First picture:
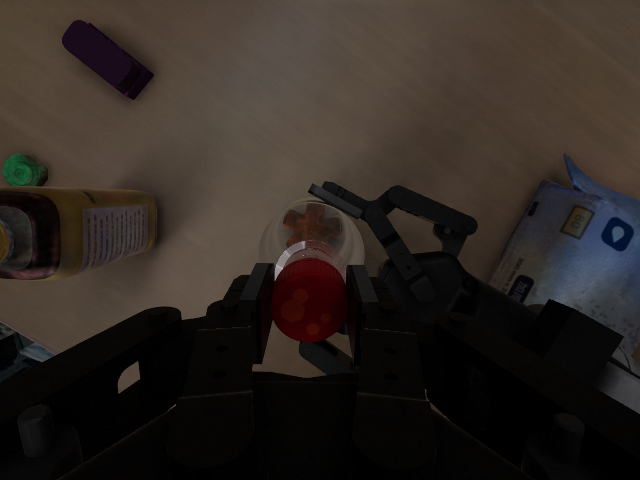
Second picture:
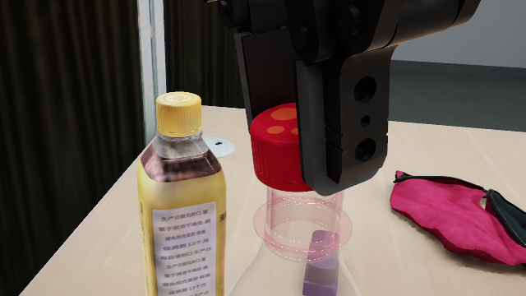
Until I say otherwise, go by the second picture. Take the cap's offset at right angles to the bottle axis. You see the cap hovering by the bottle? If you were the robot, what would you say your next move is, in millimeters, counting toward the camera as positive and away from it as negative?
-1.2 mm
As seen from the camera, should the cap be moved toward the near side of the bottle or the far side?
far
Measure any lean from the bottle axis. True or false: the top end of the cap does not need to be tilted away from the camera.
False
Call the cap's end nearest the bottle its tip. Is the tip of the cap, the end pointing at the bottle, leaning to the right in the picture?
Yes
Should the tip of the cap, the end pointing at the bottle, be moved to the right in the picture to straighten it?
No
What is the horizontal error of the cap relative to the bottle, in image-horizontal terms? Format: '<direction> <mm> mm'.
left 1.9 mm
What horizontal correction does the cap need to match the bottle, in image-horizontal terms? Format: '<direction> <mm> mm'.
right 1.9 mm
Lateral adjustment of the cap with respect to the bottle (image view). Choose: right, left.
Right
